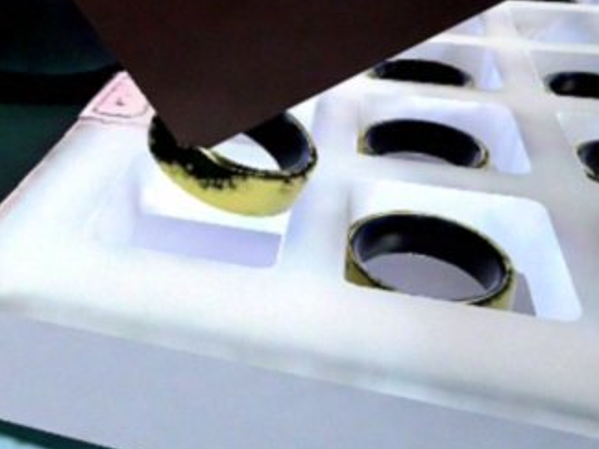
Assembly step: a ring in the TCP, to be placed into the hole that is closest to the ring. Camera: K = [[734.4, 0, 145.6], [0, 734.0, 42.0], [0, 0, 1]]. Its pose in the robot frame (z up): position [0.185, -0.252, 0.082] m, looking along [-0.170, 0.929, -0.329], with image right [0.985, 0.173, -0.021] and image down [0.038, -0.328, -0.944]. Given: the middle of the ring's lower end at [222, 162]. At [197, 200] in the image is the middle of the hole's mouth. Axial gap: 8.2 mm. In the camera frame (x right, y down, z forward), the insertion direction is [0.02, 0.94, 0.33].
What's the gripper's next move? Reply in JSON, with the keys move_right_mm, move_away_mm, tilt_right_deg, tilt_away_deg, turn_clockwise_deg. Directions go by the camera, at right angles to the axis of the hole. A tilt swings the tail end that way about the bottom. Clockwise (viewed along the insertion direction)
{"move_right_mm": -3.6, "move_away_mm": 2.8, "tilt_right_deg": -21, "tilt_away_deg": 6, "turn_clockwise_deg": 0}
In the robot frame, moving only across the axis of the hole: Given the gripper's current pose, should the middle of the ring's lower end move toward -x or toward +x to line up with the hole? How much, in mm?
3.9 mm -x
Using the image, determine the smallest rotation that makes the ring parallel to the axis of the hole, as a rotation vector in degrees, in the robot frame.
[-4, -21, 0]
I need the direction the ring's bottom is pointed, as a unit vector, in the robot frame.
[-0.36, 0.07, -0.93]
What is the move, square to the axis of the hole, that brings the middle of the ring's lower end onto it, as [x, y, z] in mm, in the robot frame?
[-3.9, 2.5, 0.0]
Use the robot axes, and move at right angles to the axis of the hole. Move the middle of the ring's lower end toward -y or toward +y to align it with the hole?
+y
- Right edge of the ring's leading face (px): [297, 187]
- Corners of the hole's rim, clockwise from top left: [139, 149], [298, 169], [274, 269], [79, 236]
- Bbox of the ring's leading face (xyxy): [146, 112, 297, 220]
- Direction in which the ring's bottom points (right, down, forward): [-0.33, 0.84, 0.43]
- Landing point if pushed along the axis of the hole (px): [221, 211]
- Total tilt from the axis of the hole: 22 deg
